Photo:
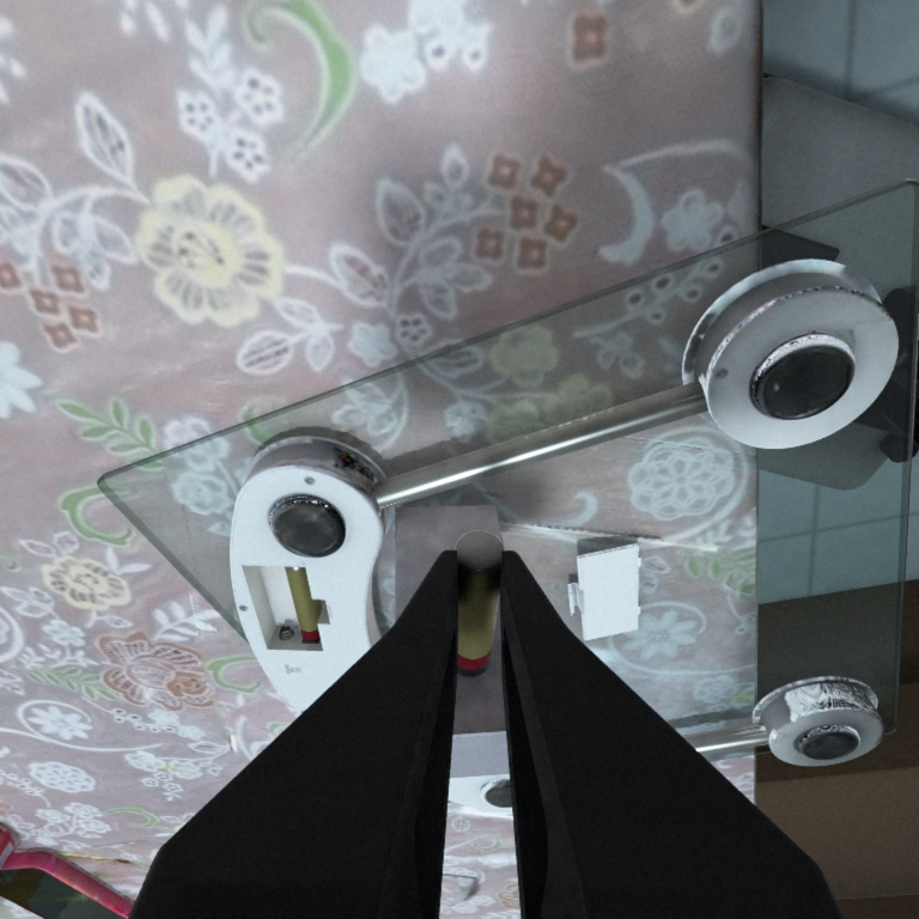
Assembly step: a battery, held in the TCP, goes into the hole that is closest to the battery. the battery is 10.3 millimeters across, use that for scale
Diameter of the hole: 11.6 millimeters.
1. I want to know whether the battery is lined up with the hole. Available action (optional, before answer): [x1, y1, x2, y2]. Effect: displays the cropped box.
[370, 520, 560, 710]
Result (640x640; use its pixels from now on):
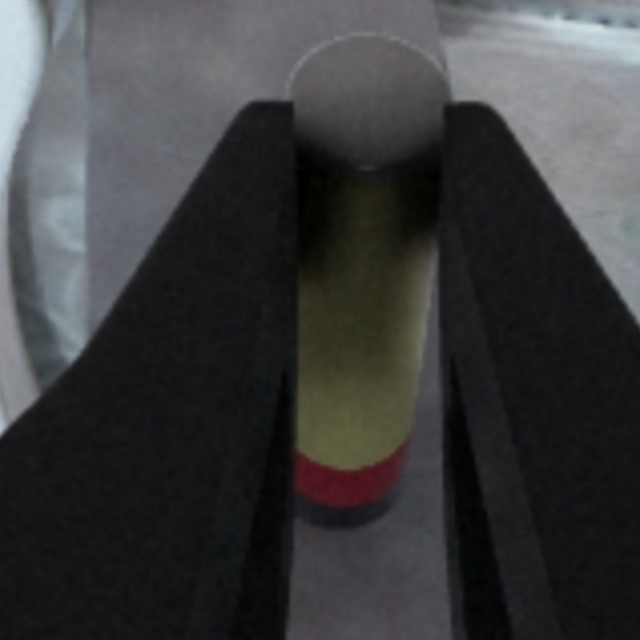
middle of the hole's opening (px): x=335, y=464
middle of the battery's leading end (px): x=341, y=454
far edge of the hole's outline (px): x=340, y=402
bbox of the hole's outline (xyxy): [262, 402, 408, 529]
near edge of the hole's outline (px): x=330, y=529
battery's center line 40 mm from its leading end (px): x=367, y=138
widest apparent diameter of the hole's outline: 147 px
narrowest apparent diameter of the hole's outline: 126 px
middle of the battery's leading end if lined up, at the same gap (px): x=338, y=428
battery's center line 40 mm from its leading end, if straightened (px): x=373, y=68
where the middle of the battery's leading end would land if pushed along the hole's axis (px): x=338, y=489
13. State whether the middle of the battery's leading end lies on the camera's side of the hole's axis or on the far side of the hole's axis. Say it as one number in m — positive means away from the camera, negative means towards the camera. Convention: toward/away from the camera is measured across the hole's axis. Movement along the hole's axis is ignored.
-0.0023
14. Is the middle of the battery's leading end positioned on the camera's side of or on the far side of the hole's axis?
camera's side
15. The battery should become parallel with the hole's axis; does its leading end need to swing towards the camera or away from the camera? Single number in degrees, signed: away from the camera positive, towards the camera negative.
-8
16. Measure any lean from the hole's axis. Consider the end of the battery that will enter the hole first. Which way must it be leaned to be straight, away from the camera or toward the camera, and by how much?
Toward the camera, 8°
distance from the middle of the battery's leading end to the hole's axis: 0.0023 m
